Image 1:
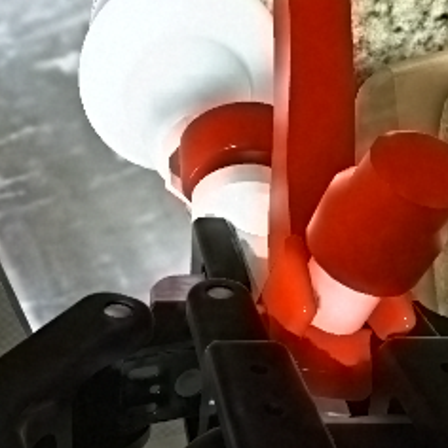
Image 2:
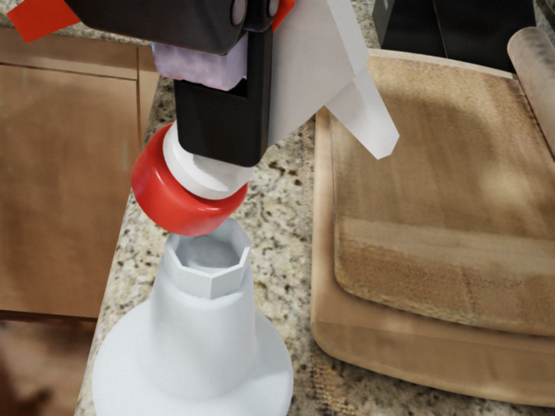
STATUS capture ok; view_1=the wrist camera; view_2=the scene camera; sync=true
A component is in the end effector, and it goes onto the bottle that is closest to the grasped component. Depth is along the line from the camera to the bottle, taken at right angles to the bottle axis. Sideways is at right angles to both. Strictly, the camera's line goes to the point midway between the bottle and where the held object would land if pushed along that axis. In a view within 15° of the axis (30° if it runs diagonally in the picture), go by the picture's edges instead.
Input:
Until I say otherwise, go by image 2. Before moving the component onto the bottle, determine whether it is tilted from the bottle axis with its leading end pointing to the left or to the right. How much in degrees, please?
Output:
Left, 23 deg
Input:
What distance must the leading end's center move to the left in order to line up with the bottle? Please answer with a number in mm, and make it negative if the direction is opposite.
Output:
-9.6
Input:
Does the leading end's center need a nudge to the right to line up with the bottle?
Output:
Yes
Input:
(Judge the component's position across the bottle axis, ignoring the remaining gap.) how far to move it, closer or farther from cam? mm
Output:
closer, 10.7 mm
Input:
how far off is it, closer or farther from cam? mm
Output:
farther, 10.7 mm
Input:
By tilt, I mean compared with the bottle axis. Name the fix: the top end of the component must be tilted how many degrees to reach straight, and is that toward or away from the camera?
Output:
11 degrees away from the camera
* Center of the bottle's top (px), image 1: (207, 167)
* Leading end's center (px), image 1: (239, 144)
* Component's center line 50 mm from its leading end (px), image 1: (259, 306)
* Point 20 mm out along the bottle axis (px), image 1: (216, 198)
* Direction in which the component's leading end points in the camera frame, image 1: [0.02, -0.79, 0.61]
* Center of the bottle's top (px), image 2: (208, 242)
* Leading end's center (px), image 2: (182, 188)
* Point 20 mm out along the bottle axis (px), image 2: (213, 199)
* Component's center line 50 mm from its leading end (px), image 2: (263, 92)
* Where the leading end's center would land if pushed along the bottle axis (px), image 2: (180, 215)
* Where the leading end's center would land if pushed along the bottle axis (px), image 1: (232, 127)
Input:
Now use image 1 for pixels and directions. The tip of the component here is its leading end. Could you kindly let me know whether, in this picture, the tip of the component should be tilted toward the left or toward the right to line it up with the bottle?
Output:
The tip should be tilted toward the left.
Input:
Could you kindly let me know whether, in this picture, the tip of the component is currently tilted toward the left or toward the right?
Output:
The tip is tilted toward the right.
